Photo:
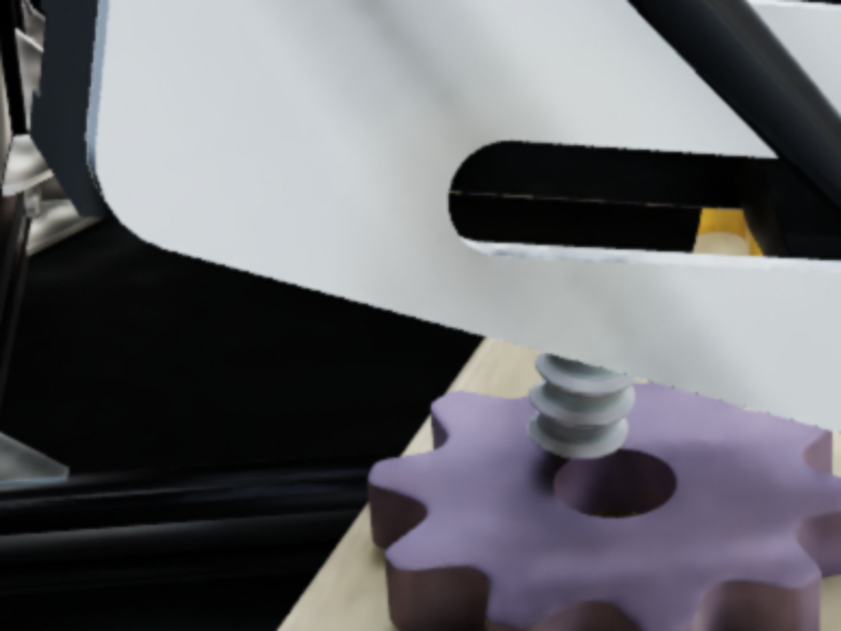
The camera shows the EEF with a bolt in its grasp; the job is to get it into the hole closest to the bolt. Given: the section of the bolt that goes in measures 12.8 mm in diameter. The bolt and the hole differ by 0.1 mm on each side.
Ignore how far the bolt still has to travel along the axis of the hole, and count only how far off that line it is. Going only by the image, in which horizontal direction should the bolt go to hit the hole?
Rightward
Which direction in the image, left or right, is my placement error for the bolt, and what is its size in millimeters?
Left, 4 mm
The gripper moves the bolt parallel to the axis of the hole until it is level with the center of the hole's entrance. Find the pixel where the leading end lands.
(576, 466)
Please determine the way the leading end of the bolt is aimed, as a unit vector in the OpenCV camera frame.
[-0.17, 0.90, 0.40]
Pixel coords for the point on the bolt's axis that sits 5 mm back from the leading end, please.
(583, 399)
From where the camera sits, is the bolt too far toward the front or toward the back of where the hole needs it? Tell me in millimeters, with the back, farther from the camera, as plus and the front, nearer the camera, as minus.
+3 mm
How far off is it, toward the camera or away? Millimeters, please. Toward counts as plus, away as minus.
-3 mm
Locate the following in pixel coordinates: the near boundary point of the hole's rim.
(616, 517)
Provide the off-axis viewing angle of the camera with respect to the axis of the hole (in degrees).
56°
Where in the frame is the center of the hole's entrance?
(615, 481)
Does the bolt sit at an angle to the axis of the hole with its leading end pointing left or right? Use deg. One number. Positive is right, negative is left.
-12
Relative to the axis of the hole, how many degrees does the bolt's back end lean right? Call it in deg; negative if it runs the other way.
12
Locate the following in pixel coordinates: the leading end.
(575, 438)
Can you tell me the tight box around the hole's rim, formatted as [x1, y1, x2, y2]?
[555, 448, 675, 516]
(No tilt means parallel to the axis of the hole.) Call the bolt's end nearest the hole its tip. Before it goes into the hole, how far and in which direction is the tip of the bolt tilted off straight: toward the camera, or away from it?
2° toward the camera
